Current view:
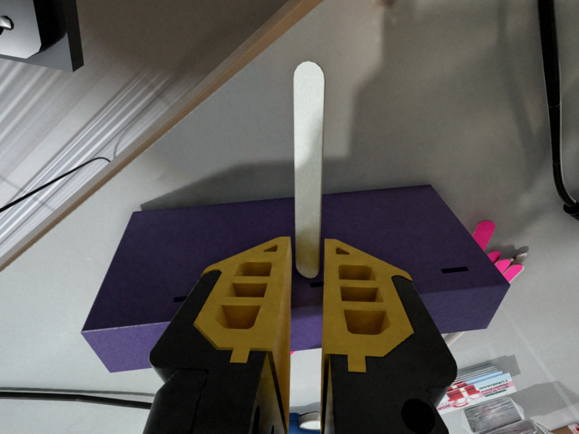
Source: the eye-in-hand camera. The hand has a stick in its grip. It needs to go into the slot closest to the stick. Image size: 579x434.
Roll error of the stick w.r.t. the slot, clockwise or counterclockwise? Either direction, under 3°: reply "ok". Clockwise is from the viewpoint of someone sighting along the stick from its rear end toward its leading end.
clockwise

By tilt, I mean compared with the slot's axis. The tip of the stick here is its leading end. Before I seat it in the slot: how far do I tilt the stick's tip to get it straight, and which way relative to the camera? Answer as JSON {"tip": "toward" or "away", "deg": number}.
{"tip": "away", "deg": 7.9}

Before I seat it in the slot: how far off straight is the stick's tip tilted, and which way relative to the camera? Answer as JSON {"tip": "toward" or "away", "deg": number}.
{"tip": "toward", "deg": 7.9}

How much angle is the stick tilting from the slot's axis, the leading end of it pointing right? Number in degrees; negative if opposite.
-0.7

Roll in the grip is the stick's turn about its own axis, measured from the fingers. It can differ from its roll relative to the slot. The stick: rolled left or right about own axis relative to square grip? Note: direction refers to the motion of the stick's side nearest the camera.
left

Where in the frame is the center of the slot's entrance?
(324, 283)

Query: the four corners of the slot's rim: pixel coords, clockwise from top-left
(310, 283), (337, 280), (338, 284), (311, 287)

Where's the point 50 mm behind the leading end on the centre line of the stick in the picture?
(308, 162)

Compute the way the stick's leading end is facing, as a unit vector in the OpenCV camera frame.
[0.02, 0.86, 0.51]

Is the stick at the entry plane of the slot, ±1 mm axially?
no

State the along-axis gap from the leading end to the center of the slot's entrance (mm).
3.9 mm

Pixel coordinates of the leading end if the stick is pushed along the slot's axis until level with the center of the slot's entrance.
(307, 282)

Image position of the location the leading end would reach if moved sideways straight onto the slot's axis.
(324, 277)

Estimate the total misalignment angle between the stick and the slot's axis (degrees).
7.9°

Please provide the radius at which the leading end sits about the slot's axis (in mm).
7.1 mm
